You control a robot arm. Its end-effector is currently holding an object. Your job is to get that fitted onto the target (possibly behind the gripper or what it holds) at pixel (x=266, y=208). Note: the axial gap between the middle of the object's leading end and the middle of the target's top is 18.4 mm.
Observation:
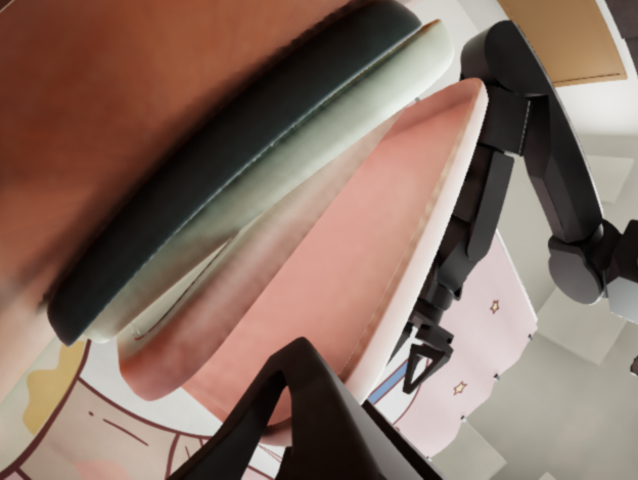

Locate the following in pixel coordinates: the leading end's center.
[322, 209]
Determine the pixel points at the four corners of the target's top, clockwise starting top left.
[300, 147], [440, 65], [152, 432], [123, 340]
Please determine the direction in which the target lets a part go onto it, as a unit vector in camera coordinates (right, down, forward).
[-0.63, -0.71, -0.31]
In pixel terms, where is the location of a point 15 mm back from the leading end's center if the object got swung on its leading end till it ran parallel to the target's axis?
[338, 228]
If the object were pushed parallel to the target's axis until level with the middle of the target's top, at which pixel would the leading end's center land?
[301, 185]
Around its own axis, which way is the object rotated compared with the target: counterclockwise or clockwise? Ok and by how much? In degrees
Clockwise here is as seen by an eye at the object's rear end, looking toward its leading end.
clockwise, 3°
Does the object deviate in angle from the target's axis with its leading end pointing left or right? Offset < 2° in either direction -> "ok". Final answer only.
ok
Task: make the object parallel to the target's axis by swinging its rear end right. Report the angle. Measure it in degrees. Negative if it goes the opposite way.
-1
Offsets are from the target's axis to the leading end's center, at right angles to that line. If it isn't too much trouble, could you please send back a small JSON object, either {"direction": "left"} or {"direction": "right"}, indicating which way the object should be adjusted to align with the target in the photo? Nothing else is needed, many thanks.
{"direction": "left"}
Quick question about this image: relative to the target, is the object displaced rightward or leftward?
It's displaced rightward.
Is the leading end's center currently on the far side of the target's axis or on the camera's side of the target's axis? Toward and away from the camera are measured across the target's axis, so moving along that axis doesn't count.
camera's side
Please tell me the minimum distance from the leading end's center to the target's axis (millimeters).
31.1 mm
